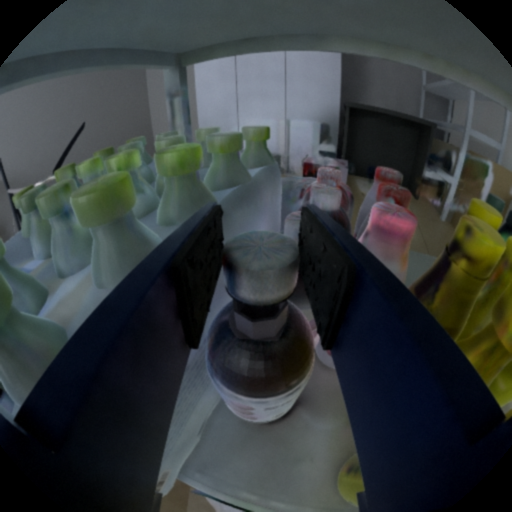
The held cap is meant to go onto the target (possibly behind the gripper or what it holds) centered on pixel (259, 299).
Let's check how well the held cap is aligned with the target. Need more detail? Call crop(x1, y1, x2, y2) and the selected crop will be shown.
crop(190, 210, 320, 340)
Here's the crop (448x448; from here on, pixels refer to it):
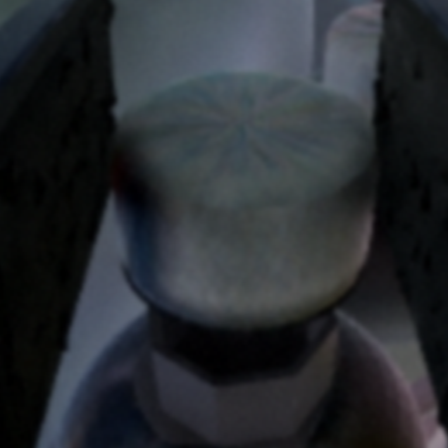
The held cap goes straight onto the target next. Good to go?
Not yet. Tilt the held cap's top 5° toward the camera, pivoting on its bottom. Shift the held cap 3.6 mm toward the camera. Then push it straight on.
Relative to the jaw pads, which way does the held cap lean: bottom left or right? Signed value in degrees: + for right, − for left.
1
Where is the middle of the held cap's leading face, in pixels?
(242, 245)
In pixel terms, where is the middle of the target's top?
(239, 307)
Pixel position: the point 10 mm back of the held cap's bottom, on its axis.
(243, 182)
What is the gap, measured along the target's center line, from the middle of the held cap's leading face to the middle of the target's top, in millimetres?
8.2 mm
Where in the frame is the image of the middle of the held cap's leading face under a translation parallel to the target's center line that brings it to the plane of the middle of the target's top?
(243, 287)
